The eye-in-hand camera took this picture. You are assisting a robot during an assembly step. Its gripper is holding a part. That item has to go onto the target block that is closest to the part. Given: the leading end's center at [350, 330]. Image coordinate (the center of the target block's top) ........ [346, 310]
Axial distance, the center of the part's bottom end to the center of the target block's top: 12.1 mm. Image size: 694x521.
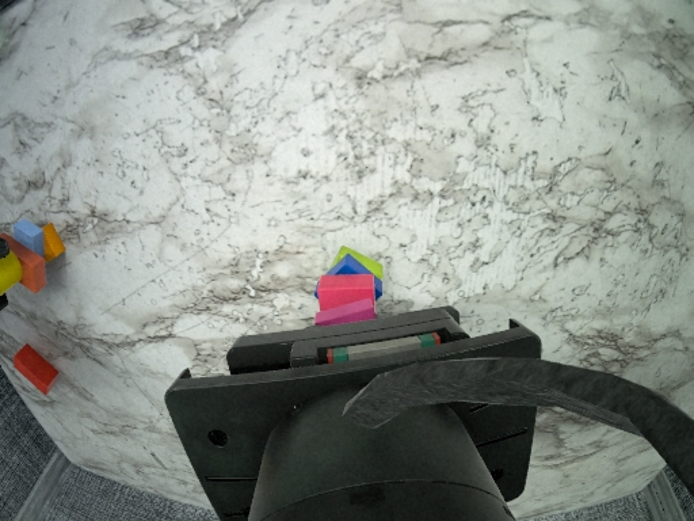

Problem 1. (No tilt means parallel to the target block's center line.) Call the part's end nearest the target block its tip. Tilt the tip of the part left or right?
Right

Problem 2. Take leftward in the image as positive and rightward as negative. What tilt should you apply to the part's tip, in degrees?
-5°

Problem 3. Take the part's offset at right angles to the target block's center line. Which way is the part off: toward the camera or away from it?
Away from the camera, 3.8 mm.

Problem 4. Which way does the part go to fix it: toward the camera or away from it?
Toward the camera, 3.8 mm.

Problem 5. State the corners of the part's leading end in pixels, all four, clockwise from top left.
[315, 312], [370, 297], [384, 346], [331, 361]

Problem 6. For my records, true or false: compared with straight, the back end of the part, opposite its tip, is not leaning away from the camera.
True

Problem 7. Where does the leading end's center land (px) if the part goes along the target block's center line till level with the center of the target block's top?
[351, 317]

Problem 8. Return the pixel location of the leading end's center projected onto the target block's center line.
[345, 324]

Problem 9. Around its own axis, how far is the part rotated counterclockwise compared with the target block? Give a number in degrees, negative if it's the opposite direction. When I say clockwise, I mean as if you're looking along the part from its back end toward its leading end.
12

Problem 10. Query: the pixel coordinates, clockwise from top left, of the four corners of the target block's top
[316, 288], [373, 287], [375, 331], [322, 332]

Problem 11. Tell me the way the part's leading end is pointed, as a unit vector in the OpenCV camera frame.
[-0.05, -0.23, 0.97]
